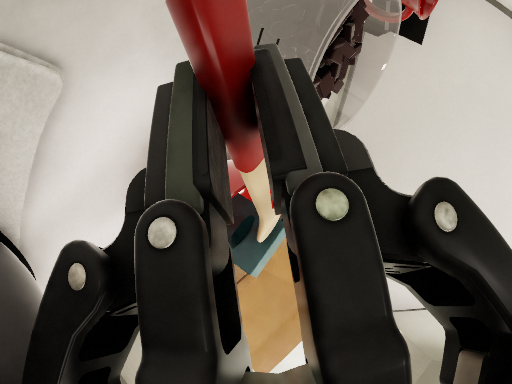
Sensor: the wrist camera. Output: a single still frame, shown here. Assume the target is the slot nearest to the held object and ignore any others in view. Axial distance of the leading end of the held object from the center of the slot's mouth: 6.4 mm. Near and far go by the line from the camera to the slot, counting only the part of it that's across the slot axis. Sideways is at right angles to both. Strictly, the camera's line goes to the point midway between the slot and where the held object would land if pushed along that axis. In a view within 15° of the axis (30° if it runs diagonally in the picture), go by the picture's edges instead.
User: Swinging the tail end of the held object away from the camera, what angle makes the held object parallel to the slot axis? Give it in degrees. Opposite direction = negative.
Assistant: 1.1
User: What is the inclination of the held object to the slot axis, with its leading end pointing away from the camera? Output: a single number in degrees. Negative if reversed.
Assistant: 1.1
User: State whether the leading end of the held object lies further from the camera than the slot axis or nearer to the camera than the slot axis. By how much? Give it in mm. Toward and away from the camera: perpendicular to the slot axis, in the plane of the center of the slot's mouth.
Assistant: 11 mm nearer
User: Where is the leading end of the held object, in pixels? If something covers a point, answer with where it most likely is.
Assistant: (270, 229)
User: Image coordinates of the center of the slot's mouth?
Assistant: (242, 231)
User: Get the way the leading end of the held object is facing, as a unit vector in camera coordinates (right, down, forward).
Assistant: [0.11, 0.37, 0.92]
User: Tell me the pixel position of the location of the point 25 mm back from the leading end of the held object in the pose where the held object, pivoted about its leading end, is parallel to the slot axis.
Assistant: (268, 221)
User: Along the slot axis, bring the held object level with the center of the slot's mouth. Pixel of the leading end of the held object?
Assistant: (270, 231)
